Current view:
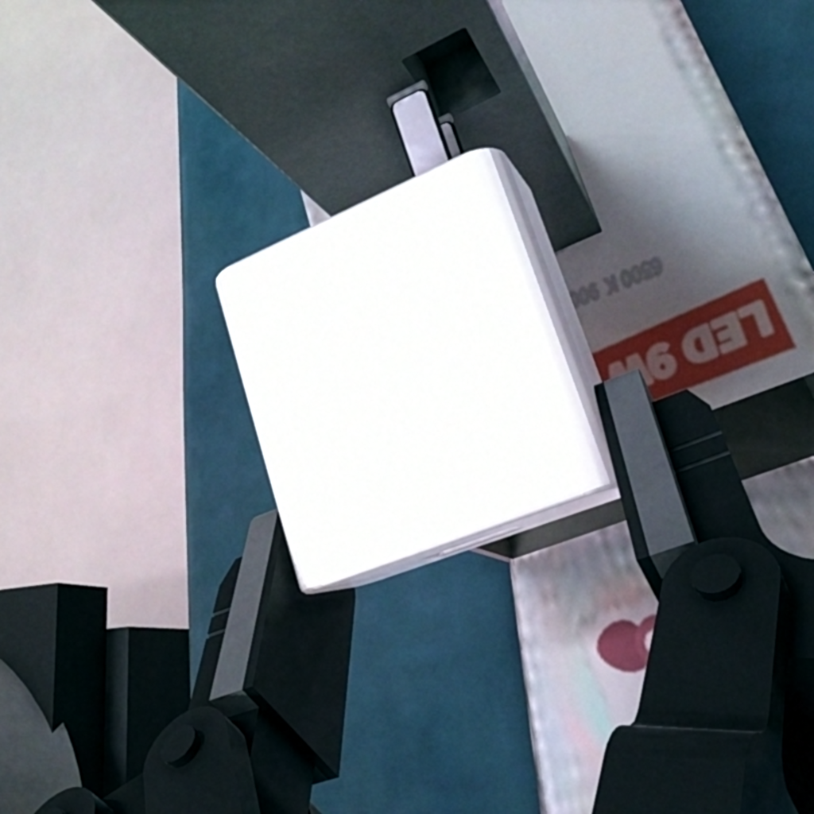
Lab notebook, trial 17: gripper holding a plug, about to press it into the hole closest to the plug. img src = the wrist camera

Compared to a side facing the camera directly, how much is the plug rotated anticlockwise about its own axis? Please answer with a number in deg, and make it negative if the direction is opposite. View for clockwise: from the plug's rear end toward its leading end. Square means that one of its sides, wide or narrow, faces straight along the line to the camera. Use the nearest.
+11

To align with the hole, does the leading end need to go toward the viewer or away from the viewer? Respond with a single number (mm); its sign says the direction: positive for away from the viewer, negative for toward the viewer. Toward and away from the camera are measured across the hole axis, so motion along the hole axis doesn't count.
-2

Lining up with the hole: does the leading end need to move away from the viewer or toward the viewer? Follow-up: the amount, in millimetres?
Toward, 2 mm

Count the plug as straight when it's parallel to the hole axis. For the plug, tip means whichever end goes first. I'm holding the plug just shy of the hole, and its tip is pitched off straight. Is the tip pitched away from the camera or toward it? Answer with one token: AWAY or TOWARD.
TOWARD

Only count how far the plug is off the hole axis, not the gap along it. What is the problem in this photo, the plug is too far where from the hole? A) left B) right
A

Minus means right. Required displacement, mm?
-7 mm

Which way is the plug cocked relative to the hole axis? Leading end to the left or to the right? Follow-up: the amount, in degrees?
Left, 1°
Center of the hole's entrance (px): (453, 77)
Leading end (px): (419, 106)
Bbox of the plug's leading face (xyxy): [384, 77, 451, 132]
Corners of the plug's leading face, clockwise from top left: (384, 96), (422, 77), (451, 114), (416, 132)
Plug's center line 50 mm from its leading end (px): (519, 392)
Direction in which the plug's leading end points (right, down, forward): [-0.30, -0.93, 0.23]
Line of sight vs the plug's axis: 60°
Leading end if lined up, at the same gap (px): (456, 85)
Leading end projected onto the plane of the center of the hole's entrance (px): (416, 97)
